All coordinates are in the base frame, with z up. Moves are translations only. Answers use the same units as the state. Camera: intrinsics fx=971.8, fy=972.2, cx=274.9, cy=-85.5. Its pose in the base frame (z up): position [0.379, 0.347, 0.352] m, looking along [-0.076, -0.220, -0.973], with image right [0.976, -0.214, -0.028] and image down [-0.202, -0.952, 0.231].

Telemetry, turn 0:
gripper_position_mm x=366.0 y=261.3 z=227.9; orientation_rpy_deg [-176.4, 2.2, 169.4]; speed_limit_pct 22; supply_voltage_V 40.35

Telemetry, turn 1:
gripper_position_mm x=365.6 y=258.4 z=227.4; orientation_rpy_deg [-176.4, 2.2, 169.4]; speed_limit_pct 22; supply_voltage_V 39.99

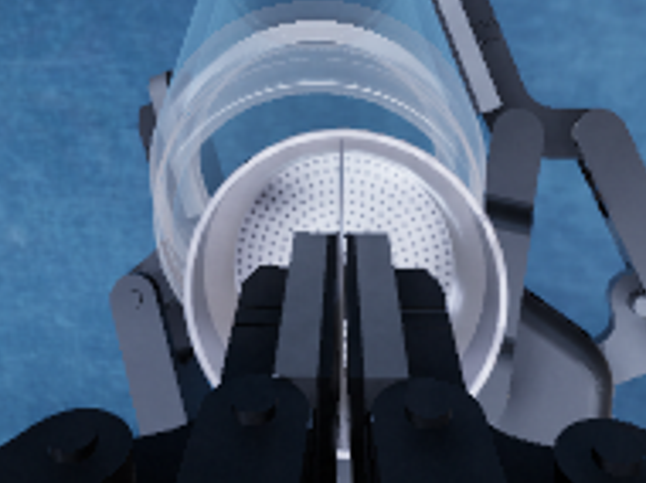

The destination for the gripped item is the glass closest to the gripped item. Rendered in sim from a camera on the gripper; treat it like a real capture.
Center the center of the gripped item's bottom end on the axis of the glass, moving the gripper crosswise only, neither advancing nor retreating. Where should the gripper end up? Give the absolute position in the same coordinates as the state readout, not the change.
x=361.1 y=257.0 z=227.4
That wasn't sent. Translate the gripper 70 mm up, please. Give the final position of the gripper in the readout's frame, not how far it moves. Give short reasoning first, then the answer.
Now at x=365.6 y=258.4 z=227.4
Move by x=0.0 y=0.0 z=70.0
x: 365.6 + 0.0 = 365.6
y: 258.4 + 0.0 = 258.4
z: 227.4 + 70.0 = 297.4
So: x=365.6 y=258.4 z=297.4
